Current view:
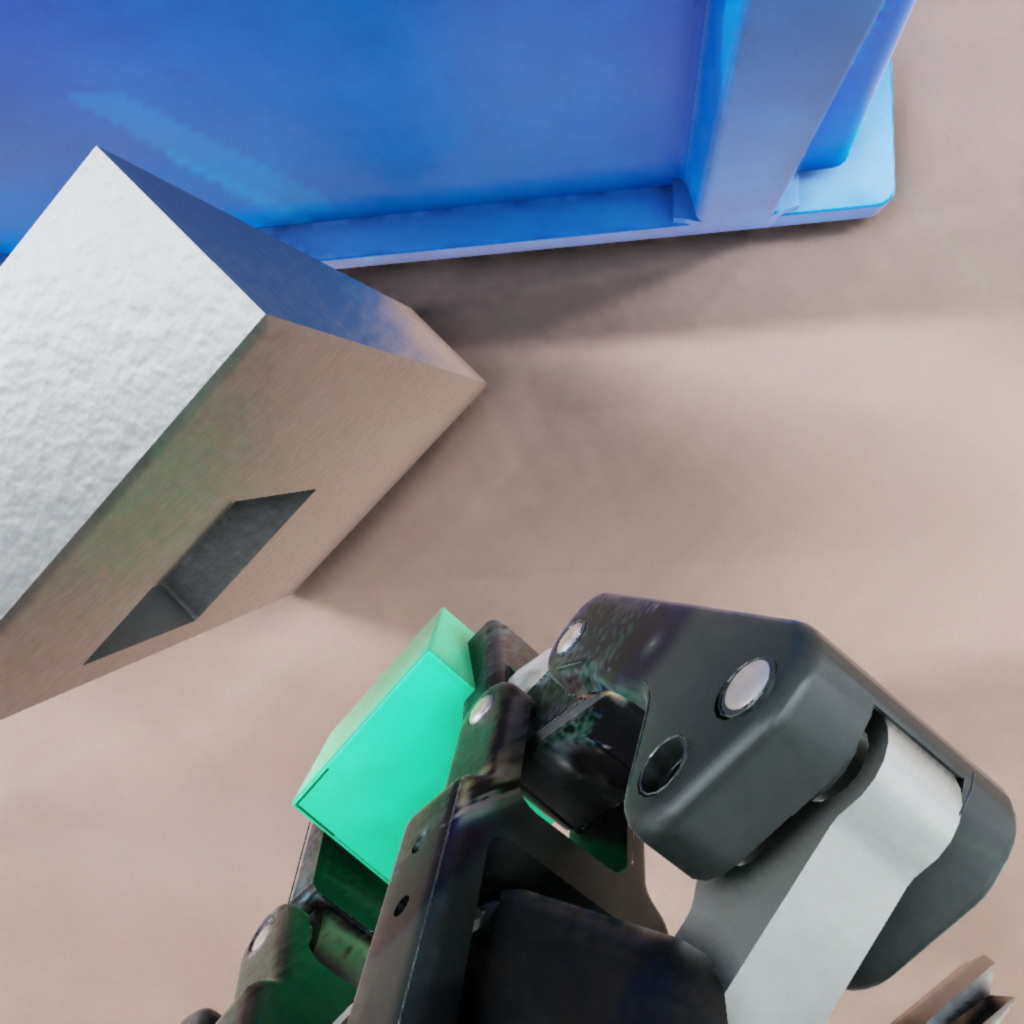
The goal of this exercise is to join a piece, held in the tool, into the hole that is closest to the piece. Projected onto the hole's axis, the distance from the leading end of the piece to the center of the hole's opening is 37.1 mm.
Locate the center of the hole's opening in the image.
(210, 569)
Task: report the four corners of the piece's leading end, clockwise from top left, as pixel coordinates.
(442, 605), (428, 648), (289, 805), (330, 733)
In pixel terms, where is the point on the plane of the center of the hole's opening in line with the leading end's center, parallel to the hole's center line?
(233, 553)
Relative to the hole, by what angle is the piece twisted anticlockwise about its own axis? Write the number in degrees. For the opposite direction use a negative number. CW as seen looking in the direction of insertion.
-6
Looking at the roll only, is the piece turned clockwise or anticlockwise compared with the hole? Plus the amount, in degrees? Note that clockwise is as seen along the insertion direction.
6° clockwise
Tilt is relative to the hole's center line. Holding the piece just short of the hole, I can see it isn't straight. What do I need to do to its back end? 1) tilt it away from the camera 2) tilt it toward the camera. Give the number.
2
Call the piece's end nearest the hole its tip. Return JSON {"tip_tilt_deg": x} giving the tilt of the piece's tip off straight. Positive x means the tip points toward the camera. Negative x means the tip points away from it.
{"tip_tilt_deg": 6}
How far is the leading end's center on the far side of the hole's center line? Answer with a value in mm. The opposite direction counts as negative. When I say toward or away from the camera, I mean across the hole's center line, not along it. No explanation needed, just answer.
3.1
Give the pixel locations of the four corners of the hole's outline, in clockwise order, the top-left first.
(228, 502), (316, 488), (195, 620), (81, 666)
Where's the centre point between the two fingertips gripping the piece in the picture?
(457, 732)
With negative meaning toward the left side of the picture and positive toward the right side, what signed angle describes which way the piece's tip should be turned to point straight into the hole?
+5°
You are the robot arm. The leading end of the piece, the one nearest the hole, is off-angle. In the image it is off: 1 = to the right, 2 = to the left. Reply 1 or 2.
2
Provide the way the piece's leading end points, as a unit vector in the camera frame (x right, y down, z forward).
[-0.75, -0.66, -0.07]
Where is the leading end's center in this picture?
(373, 695)
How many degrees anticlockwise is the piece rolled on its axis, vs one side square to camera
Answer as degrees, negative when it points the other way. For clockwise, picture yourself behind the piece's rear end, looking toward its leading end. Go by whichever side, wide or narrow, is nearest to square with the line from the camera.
18
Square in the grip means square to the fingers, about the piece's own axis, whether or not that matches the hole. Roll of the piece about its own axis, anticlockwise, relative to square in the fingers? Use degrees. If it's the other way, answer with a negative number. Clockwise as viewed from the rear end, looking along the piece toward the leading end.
-5
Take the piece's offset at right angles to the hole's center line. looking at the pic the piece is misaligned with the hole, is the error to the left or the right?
to the right
